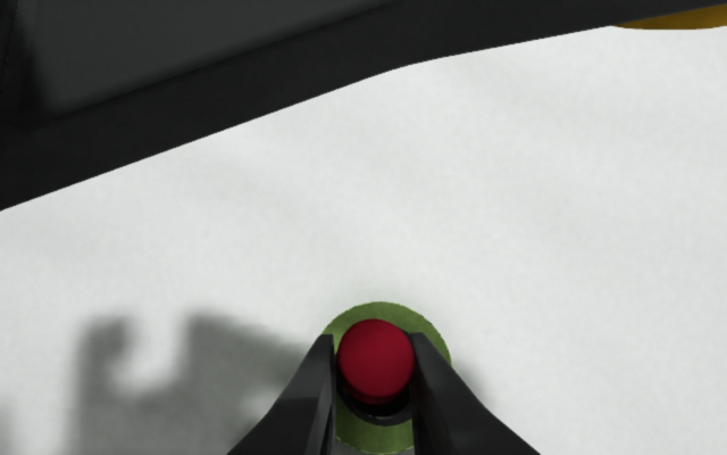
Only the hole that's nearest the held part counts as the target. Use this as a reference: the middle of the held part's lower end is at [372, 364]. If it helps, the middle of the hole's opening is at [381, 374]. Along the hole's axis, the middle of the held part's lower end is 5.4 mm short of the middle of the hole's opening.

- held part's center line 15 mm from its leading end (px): [379, 361]
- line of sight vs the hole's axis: 5 degrees
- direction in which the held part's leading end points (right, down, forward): [-0.09, 0.31, 0.95]
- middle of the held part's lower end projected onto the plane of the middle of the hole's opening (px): [370, 365]
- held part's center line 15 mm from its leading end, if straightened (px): [376, 359]
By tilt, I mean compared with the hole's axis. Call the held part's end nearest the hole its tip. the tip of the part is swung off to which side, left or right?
left
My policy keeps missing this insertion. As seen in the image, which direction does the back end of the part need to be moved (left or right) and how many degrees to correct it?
Left, 3 degrees
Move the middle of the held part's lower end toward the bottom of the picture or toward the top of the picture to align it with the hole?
down
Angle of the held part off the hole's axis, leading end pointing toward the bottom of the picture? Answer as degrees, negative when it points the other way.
-2
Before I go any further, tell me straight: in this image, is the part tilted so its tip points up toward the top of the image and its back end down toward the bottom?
Yes
